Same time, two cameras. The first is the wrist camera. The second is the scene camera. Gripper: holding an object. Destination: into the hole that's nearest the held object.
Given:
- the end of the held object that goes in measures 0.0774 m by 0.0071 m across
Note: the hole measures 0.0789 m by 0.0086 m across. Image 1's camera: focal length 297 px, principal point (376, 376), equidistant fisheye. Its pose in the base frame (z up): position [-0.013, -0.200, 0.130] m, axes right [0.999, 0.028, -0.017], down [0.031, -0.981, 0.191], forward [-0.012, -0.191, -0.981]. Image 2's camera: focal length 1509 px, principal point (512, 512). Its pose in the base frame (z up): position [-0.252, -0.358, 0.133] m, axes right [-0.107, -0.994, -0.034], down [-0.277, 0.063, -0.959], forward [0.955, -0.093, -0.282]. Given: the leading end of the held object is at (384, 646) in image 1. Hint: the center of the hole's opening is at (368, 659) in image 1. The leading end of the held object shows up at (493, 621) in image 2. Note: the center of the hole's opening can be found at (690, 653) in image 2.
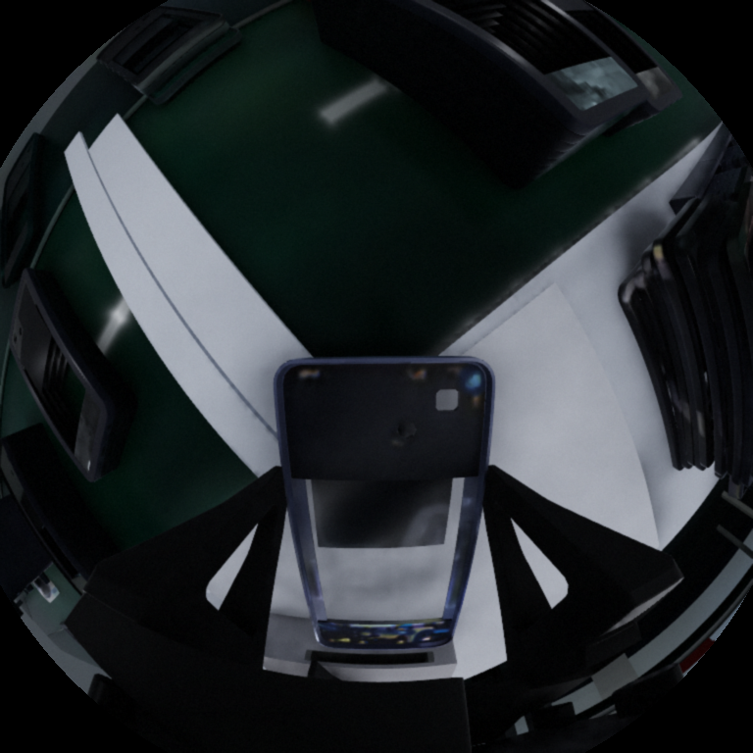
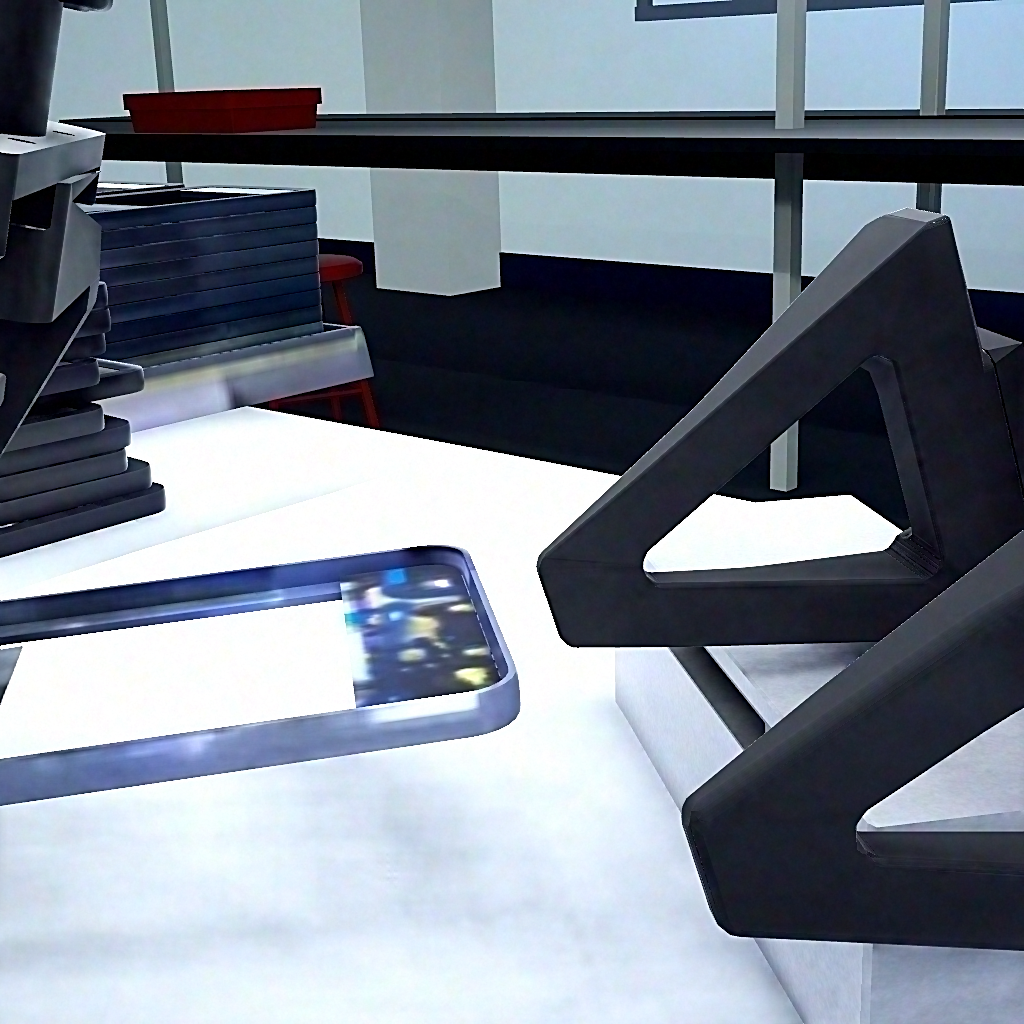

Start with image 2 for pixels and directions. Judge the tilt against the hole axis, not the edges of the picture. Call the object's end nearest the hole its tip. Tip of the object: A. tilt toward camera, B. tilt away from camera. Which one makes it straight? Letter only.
B
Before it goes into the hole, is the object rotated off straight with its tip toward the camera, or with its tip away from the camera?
It's rotated with its tip toward the camera.
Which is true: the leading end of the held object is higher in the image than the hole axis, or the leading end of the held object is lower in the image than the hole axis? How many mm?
higher, 8.7 mm
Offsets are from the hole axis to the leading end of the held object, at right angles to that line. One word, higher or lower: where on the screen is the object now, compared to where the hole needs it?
higher
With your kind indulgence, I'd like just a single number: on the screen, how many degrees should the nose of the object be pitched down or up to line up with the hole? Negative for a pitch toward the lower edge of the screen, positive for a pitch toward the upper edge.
-3°
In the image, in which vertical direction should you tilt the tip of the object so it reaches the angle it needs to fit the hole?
Down
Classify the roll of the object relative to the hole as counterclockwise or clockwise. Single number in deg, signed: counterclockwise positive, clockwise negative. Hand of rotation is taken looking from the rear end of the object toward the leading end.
0
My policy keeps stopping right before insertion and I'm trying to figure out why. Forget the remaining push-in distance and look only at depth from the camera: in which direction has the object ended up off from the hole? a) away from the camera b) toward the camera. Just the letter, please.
a
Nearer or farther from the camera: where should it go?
nearer
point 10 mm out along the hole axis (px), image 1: (368, 653)
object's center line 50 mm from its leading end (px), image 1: (385, 598)
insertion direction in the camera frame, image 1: [0.03, 0.98, 0.19]
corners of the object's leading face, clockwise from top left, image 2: (468, 545), (522, 676), (526, 718), (471, 578)
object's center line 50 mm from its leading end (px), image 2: (205, 662)
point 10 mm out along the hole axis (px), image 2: (633, 658)
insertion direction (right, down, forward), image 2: [0.99, -0.08, 0.15]
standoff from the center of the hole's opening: 32.3 mm
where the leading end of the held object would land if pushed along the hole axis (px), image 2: (672, 605)
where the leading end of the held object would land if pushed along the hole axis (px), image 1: (385, 665)
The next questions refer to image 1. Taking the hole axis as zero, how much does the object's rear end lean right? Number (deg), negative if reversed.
1
